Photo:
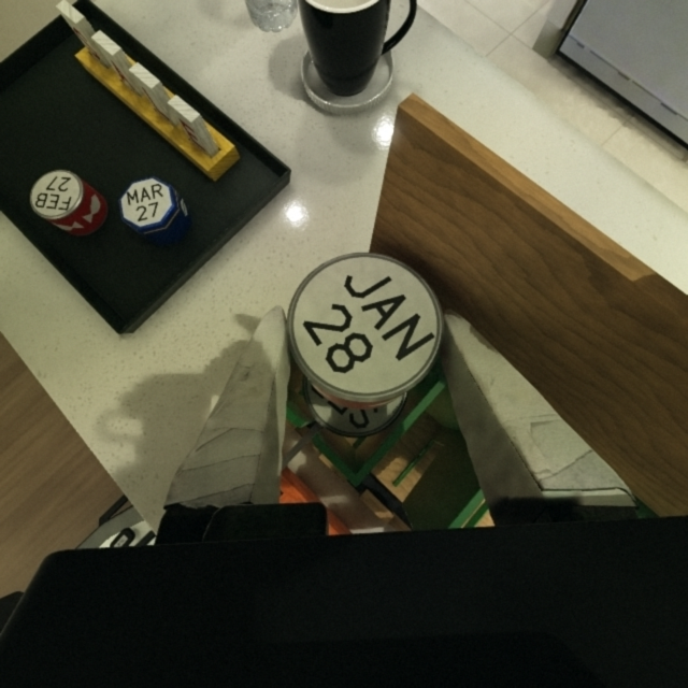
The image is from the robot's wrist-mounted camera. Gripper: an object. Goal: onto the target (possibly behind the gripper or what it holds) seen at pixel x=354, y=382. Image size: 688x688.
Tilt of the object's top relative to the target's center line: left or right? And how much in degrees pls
1.2° right
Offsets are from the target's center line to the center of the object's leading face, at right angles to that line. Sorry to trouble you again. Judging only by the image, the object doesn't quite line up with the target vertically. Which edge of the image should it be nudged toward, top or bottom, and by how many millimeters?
Bottom, 14.2 mm
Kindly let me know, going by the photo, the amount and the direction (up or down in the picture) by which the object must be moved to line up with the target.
Down, 14.2 mm
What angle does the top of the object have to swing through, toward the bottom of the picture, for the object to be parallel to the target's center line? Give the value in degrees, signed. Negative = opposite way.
5.2
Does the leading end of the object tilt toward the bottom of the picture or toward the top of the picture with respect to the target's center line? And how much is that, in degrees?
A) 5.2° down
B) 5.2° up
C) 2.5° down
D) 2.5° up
A
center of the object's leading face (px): (361, 347)
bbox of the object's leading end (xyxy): [300, 292, 421, 409]
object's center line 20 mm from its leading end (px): (363, 334)
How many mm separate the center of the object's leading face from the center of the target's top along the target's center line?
Hard to tell when looking along the axis: probably 9 to 26 mm. A look from the side would settle it.
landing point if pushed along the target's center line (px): (360, 354)
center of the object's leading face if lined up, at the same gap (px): (354, 379)
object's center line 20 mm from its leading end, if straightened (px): (362, 339)
